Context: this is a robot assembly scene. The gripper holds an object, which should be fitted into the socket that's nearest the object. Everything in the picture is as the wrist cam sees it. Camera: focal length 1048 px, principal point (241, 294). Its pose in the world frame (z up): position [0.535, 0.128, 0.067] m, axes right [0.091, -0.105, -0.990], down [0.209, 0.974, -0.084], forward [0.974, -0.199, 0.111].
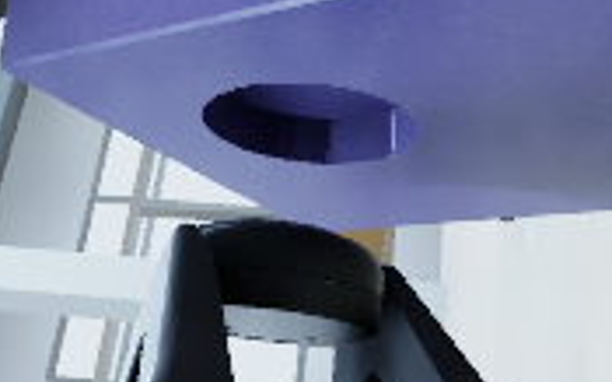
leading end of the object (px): (278, 236)
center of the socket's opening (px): (310, 127)
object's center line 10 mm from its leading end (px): (270, 308)
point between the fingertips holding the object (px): (273, 269)
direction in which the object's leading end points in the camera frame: [0.12, -0.98, 0.18]
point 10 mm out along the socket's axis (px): (303, 194)
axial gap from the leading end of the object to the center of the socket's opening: 17 mm
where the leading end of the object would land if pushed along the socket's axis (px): (290, 117)

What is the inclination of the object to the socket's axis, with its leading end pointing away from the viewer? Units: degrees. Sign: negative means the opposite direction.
-1

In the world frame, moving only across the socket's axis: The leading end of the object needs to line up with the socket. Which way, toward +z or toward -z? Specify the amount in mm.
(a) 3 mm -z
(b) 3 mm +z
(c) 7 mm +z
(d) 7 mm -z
a

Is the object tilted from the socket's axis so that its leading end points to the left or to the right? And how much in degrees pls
right, 1 deg

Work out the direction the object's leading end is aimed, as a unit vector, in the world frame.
[-0.02, -1.00, -0.01]

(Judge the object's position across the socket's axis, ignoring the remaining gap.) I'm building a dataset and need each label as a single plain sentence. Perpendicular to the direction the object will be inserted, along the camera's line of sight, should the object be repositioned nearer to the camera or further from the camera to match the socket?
It should be repositioned further from the camera.

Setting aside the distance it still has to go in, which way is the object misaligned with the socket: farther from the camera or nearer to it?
Nearer

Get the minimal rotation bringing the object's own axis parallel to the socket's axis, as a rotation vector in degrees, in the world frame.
[-1, 0, 1]

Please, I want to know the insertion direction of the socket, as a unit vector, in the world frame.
[0.00, -1.00, 0.00]
